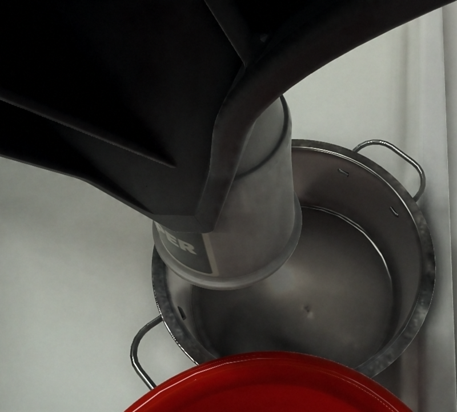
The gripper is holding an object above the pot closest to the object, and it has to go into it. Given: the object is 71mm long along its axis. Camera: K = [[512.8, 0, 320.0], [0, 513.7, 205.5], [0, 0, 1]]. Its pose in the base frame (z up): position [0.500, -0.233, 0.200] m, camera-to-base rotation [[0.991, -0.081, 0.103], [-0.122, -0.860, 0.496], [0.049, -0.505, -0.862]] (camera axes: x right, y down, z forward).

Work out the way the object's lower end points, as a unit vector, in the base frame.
[-0.01, 0.01, -1.00]
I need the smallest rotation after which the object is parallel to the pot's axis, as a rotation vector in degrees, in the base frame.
[0, 0, 0]
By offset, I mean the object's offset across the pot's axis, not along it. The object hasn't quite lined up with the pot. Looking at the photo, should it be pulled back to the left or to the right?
It should be pulled back to the right.
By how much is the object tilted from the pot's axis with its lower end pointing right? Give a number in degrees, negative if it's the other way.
-0.4
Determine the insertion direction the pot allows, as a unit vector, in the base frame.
[0.00, 0.00, -1.00]
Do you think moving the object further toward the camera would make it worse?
No
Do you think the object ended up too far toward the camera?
No
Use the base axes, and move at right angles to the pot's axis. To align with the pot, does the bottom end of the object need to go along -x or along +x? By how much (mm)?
+x, 21.1 mm
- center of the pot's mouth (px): (295, 251)
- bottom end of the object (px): (228, 222)
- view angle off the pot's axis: 25.3 degrees
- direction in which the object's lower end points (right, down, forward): [-0.06, 0.50, 0.86]
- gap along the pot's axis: 19.7 mm
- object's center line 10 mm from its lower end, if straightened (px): (225, 206)
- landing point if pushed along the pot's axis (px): (234, 249)
